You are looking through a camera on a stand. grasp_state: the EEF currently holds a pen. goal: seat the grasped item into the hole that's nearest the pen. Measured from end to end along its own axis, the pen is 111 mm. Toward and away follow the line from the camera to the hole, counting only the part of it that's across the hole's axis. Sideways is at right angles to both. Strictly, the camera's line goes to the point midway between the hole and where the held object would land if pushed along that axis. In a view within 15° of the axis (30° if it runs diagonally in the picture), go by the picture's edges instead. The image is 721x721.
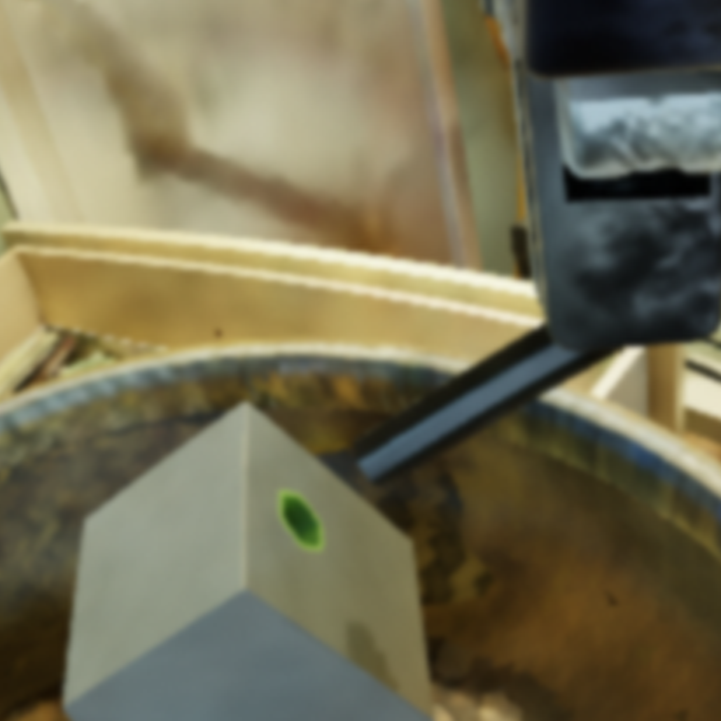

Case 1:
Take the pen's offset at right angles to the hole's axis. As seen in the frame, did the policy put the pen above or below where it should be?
Above

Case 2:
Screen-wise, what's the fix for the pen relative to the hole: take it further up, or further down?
Take it further down on the screen.

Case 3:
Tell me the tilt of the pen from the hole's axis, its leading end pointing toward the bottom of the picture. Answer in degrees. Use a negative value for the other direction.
+1

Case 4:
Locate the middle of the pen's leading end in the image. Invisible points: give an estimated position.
(371, 464)

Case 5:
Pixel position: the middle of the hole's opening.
(301, 520)

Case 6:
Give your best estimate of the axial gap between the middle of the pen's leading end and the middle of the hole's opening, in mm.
13.7 mm

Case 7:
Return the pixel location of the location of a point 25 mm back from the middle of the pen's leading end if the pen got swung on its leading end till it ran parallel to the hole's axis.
(522, 375)

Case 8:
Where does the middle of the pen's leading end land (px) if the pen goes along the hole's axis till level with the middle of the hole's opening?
(296, 511)

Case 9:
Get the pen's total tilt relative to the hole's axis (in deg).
2°
